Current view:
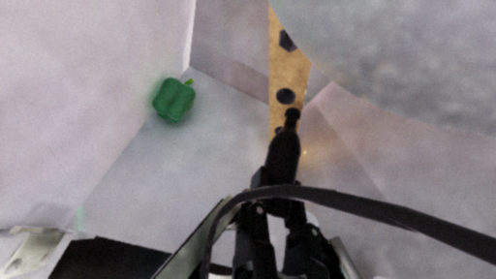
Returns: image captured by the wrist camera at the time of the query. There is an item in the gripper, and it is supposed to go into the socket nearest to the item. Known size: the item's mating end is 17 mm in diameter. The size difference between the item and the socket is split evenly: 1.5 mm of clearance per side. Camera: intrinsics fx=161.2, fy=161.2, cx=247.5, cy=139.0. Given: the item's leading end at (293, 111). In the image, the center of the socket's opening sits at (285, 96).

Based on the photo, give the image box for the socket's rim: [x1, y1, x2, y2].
[276, 88, 294, 104]
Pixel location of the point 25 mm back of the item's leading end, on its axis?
(288, 131)
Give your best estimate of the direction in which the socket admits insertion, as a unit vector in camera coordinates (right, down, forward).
[0.34, -0.73, 0.59]
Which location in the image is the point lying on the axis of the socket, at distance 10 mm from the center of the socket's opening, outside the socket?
(283, 102)
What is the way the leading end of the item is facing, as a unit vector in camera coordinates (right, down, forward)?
[0.29, -0.88, 0.38]
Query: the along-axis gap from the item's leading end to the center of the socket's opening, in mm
13.0
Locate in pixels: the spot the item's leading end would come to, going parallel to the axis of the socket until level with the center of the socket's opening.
(295, 104)
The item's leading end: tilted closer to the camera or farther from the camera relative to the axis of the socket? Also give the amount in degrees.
14° closer
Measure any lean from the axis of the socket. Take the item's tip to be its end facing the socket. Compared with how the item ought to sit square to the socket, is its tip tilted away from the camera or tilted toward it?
Toward it
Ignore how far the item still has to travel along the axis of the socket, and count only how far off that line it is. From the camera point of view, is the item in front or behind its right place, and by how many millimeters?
Behind, 7.1 mm
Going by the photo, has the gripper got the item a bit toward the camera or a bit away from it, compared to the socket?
A bit away from the camera, 7.1 mm.
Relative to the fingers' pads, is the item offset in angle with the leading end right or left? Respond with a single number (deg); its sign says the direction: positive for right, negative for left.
-2
